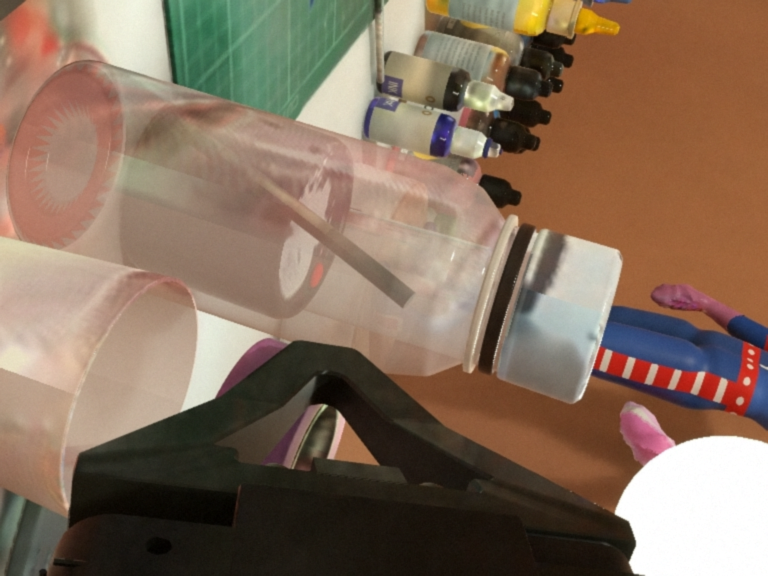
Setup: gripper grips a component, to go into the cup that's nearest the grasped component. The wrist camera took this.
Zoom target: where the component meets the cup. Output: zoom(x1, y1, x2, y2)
zoom(0, 126, 450, 576)
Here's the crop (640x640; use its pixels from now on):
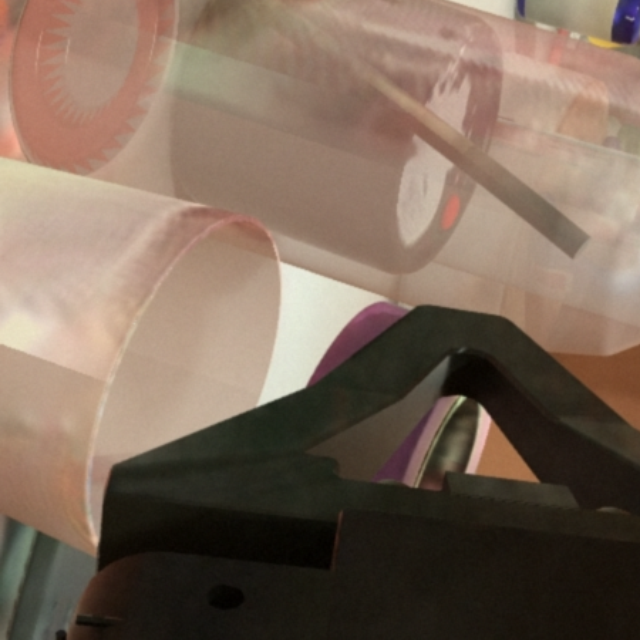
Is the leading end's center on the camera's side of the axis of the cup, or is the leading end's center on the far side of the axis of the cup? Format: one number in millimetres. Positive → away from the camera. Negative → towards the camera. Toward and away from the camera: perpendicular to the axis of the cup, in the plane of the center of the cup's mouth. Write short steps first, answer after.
Leading end at (335, 439), cup at (195, 390)
Gap along the axis ≈ 24.0 mm
Pushed straight in, it lands at (189, 388)
Its miss has a component of 6.2 px towards the camera
Scale that way ≈ 2.68 px/mm
Offset = 6.2 / 2.68 = 2.3 mm
Answer: -2.3
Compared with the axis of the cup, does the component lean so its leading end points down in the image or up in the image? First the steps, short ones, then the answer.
Leading end at (335, 439)
10 mm back along its center line: (397, 462)
If it were straight, that would be at (398, 460)
The difference has a component of 2.3 px down in the image
At about 7.08 px/mm, that's 2.3 / 7.08 = 0.3 mm
Its back end leans asin(0.3 / 10) = 2° that way, so its leading end points up in the image
Answer: up
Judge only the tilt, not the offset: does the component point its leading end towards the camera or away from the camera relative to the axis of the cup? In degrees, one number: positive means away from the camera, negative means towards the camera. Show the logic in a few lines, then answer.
If it were straight, the component would be seen about 73° from end-on
It's seen about 72° from end-on
Its back end leans 73 - 72 = 1° towards the camera, so its leading end points away from the camera
Answer: +1
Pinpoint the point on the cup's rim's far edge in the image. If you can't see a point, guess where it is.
(254, 410)
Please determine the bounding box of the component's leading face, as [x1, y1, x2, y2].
[259, 300, 400, 580]
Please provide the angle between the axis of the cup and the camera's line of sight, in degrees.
67
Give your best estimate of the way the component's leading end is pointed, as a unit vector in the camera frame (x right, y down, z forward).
[-0.93, -0.31, 0.21]
